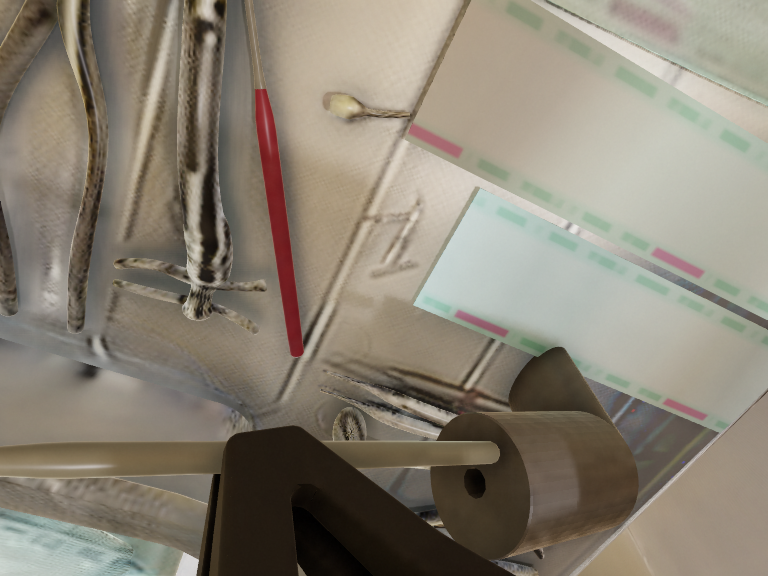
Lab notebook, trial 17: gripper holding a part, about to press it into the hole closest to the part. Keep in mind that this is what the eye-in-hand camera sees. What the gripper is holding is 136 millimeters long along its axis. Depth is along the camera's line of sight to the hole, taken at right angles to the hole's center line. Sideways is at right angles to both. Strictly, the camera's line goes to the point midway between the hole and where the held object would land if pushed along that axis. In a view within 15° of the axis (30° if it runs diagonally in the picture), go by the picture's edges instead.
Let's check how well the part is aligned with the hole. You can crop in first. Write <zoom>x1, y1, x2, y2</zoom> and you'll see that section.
<zoom>370, 340, 580, 550</zoom>
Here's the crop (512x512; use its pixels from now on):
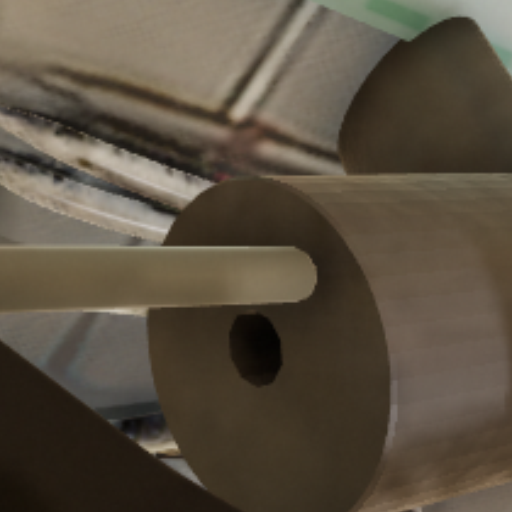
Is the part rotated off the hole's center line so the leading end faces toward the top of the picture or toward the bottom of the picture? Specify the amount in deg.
Down, 3 deg
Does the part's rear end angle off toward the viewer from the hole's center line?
No
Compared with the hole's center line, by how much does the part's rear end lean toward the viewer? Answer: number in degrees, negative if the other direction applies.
-2
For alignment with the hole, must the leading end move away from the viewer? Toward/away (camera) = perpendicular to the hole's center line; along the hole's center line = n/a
Yes
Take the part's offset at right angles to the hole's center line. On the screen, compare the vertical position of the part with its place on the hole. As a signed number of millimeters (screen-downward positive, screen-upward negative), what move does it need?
+6.8 mm
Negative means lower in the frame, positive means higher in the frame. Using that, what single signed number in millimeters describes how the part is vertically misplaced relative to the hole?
+6.8 mm
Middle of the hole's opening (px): (254, 348)
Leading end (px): (300, 274)
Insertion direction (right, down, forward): [0.81, 0.14, 0.56]
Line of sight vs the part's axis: 44 deg
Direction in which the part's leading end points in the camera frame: [0.84, 0.17, 0.52]
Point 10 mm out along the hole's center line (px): (187, 357)
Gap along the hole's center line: 1.9 mm
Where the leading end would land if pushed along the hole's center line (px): (312, 273)
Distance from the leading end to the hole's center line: 12.1 mm
